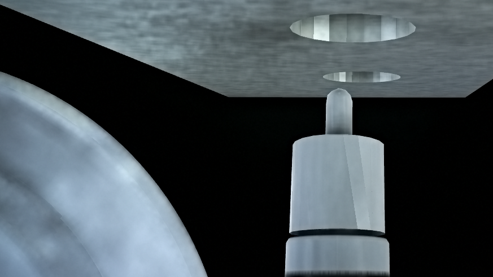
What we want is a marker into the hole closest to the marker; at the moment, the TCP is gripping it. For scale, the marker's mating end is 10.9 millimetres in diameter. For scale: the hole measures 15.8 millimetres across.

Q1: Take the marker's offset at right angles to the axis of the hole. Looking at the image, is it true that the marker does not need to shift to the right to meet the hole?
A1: No
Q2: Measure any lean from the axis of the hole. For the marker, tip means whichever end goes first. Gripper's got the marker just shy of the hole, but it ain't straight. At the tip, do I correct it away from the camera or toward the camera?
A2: Toward
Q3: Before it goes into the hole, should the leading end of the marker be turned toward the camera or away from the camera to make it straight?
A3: toward
